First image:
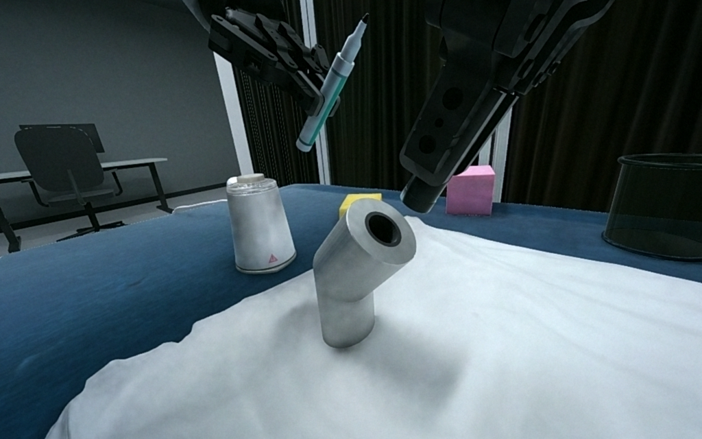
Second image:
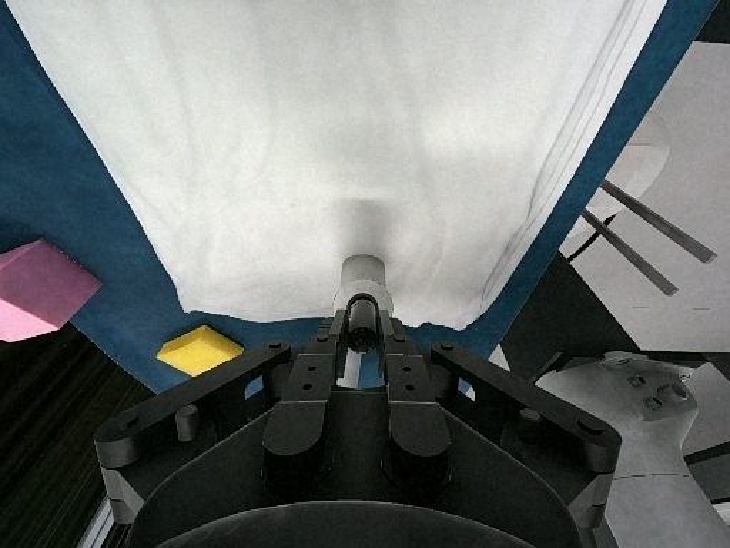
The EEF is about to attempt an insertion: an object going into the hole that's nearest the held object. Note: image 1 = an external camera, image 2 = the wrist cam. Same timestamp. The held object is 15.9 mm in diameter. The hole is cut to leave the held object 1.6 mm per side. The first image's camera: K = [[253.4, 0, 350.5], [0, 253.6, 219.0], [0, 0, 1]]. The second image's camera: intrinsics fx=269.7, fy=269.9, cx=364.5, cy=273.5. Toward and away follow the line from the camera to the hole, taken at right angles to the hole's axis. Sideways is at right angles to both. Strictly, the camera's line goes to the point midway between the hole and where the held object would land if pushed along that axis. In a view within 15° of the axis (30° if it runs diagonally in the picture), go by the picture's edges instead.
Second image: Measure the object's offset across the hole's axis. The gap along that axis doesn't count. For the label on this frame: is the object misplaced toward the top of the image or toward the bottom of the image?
Top
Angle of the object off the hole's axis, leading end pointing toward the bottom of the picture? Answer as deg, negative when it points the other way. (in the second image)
-11
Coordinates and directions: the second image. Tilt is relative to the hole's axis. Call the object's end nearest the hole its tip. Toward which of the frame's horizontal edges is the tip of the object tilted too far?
Toward the top edge
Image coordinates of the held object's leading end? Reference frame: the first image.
[414, 202]
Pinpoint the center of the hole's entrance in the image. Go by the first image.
[383, 228]
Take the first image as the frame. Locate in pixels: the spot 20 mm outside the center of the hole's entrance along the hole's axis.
[404, 206]
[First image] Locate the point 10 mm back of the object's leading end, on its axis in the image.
[425, 186]
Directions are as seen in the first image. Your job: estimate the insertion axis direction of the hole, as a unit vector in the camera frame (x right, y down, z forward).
[-0.45, 0.59, 0.67]
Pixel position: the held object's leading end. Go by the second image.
[363, 310]
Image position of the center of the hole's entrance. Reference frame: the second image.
[362, 308]
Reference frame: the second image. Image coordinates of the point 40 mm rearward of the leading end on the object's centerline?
[362, 337]
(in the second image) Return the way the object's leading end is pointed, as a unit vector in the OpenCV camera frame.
[0.00, -0.21, 0.98]
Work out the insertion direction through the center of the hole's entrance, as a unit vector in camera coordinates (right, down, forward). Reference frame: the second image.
[-0.01, -0.02, 1.00]
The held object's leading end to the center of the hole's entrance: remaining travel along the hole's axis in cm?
2.5 cm
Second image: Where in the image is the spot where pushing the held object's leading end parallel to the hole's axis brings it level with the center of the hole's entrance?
[362, 305]
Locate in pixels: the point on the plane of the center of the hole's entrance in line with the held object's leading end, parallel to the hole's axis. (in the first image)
[386, 231]
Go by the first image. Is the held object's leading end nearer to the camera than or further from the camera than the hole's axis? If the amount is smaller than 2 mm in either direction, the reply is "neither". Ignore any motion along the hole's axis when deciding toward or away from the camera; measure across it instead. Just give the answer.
neither
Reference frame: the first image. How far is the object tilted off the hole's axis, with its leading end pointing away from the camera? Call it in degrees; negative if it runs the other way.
-3
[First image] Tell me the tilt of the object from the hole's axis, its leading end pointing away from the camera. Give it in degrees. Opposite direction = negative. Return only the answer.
-3
